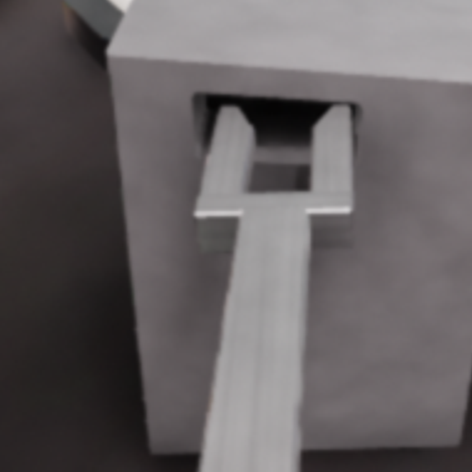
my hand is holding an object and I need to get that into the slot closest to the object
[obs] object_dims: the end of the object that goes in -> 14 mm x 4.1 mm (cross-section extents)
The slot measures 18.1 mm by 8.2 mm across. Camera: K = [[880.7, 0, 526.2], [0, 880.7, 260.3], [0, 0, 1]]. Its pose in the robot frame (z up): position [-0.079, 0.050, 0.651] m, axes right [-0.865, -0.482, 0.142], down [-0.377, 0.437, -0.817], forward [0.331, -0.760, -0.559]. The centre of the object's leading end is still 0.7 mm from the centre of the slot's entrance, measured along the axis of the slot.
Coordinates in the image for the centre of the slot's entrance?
(278, 131)

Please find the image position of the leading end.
(287, 121)

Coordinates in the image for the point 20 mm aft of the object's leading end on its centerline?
(277, 218)

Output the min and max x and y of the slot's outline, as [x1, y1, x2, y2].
[191, 92, 362, 167]

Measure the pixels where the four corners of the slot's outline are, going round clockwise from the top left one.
(191, 92), (362, 103), (358, 167), (195, 159)

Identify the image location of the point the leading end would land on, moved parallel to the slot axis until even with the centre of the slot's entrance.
(287, 118)

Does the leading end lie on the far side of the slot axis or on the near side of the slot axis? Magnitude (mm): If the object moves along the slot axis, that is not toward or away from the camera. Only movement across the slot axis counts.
2 mm to the near side

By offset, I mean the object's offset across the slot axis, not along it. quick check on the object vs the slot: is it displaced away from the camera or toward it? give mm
toward the camera, 2 mm

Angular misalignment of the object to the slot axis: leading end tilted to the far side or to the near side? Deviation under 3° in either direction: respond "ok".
ok

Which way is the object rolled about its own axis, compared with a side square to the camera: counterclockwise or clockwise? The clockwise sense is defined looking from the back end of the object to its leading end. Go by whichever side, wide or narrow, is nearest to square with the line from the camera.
Counterclockwise

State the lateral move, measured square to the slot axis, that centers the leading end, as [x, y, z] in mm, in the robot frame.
[0.7, 0.6, -1.6]

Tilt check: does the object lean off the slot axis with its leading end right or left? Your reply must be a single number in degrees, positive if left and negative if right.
-1

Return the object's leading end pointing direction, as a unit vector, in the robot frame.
[0.63, -0.78, 0.00]

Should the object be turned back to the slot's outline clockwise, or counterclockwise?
clockwise

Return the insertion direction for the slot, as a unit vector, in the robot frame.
[0.64, -0.77, 0.00]

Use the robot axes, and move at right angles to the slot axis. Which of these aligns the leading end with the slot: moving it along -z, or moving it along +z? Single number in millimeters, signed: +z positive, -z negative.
-2
